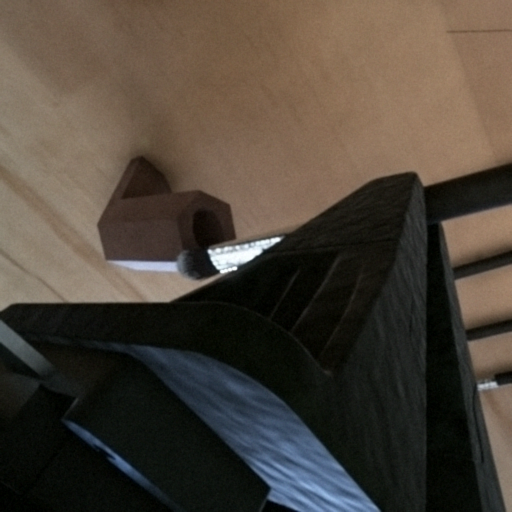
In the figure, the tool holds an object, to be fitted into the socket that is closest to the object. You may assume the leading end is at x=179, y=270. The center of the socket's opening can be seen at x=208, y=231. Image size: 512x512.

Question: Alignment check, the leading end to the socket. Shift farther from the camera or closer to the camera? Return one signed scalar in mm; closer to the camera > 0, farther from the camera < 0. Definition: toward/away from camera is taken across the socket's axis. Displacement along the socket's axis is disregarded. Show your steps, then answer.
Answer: Leading end at x=179, y=270, socket at x=208, y=231
Gap along the axis ≈ 3.8 mm
Pushed straight in, it lands at x=171, y=269
Its miss has a component of 37.5 px closer to the camera
Scale that way ≈ 2.54 px/mm
Offset = 37.5 / 2.54 = 14.8 mm
Answer: -14.8

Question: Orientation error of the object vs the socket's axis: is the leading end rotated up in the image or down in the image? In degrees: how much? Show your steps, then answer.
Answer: Leading end at x=179, y=270
50 mm back along its center line: x=329, y=231
If it were straight, that would be at x=321, y=276
The difference has a component of 44.9 px up in the image
At about 4.42 px/mm, that's 44.9 / 4.42 = 10.2 mm
Its back end leans asin(10.2 / 50) = 12° that way, so its leading end points down in the image
Answer: Down, 12°

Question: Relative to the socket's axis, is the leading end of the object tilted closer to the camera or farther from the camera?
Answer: Closer
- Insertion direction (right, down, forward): [-0.73, -0.01, 0.68]
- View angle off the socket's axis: 42°
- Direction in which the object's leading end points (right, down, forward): [-0.78, 0.20, 0.60]
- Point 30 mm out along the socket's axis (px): x=281, y=229
